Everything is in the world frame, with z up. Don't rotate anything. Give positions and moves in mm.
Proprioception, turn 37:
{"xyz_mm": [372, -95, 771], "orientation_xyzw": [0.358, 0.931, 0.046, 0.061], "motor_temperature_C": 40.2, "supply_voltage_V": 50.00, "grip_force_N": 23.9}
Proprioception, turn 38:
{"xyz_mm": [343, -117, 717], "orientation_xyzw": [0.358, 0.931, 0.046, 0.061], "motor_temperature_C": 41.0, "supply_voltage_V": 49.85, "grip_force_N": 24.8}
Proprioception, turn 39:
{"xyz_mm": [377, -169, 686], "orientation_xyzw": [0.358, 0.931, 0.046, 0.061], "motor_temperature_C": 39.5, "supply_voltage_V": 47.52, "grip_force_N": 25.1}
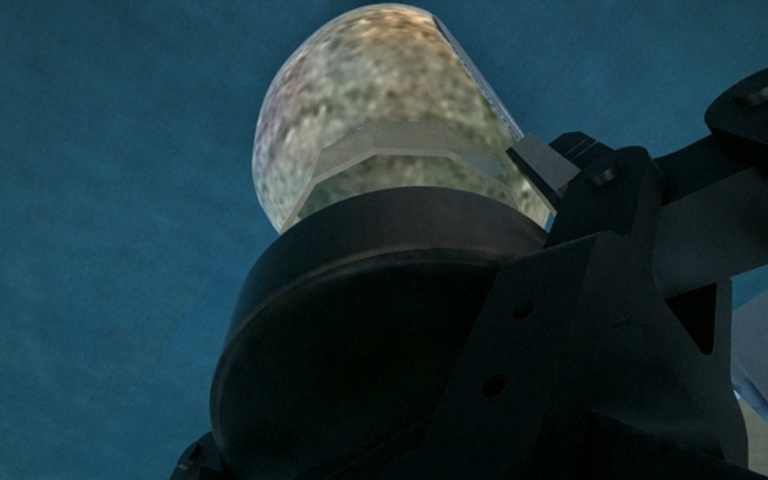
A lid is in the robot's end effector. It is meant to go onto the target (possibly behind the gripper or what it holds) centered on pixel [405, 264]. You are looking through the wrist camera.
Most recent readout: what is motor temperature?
39.5 C
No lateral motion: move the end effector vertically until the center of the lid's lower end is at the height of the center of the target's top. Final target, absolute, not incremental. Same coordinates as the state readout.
[377, -169, 662]
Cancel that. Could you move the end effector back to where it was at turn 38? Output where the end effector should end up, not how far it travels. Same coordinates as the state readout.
[343, -117, 717]
